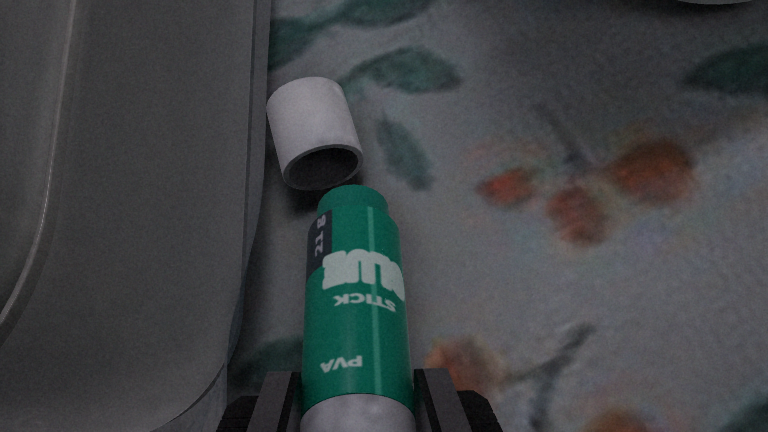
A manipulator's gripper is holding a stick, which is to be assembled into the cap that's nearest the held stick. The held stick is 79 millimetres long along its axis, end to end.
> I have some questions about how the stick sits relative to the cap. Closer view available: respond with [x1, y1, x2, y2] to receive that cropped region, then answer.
[200, 22, 610, 432]
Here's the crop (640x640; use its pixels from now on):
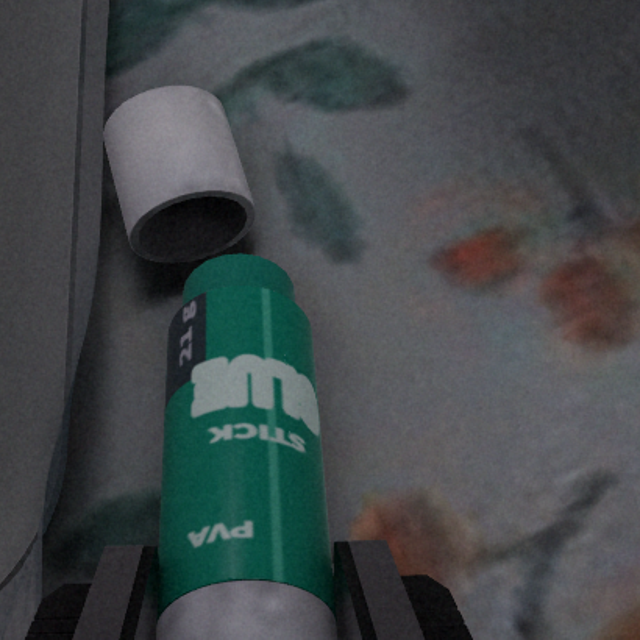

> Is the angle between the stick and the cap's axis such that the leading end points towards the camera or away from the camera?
away

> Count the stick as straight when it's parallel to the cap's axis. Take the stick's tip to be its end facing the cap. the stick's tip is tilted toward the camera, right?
no

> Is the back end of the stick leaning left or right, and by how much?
Left, 11°

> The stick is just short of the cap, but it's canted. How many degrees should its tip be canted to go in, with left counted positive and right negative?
+11°

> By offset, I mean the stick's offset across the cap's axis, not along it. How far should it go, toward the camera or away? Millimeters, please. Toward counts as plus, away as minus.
-8.0 mm
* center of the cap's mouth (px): [193, 228]
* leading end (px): [238, 295]
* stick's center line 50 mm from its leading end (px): [243, 537]
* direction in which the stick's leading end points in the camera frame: [-0.04, -0.69, 0.72]
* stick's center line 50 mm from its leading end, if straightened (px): [320, 573]
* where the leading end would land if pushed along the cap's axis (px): [211, 200]
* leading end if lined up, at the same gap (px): [219, 321]
